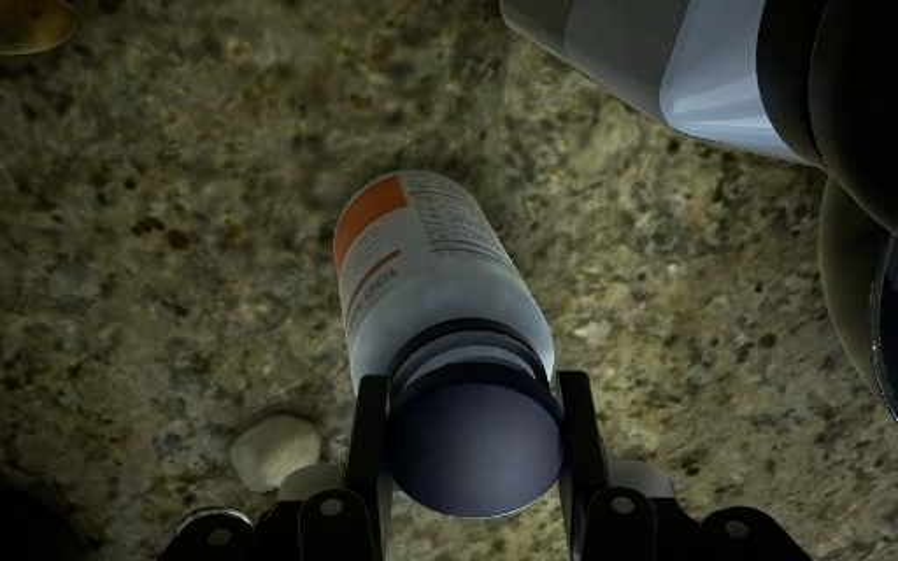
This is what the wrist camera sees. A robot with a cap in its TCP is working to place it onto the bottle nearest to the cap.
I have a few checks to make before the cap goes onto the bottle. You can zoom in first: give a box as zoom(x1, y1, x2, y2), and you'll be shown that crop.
zoom(330, 261, 630, 561)
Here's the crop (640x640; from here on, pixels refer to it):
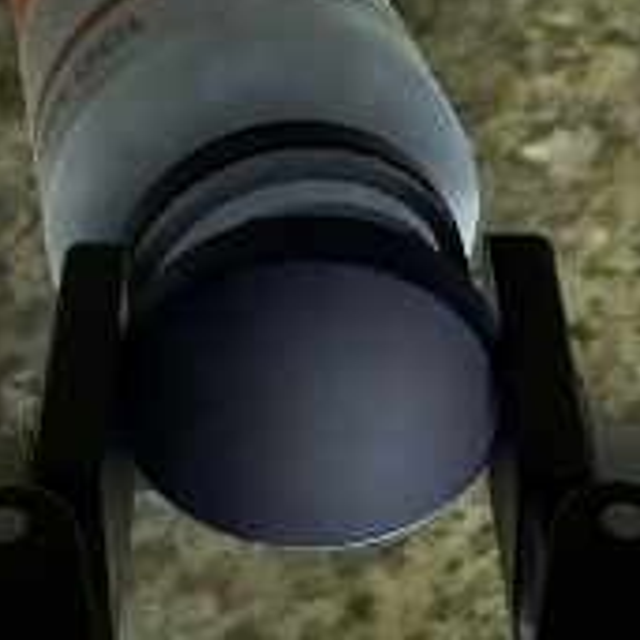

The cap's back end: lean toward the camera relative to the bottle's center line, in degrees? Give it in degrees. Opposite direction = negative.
-0.7

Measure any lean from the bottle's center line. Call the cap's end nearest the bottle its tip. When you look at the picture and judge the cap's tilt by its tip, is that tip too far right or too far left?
The tip is too far right.
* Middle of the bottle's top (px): (306, 340)
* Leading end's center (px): (310, 368)
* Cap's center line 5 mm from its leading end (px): (310, 401)
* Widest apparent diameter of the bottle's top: 322 px
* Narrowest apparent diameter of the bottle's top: 258 px
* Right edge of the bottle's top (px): (458, 286)
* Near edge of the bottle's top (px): (261, 211)
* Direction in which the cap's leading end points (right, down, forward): [0.01, -0.50, 0.86]
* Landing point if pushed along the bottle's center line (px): (301, 342)
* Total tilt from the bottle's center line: 11.7 degrees
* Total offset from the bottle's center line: 0.6 mm
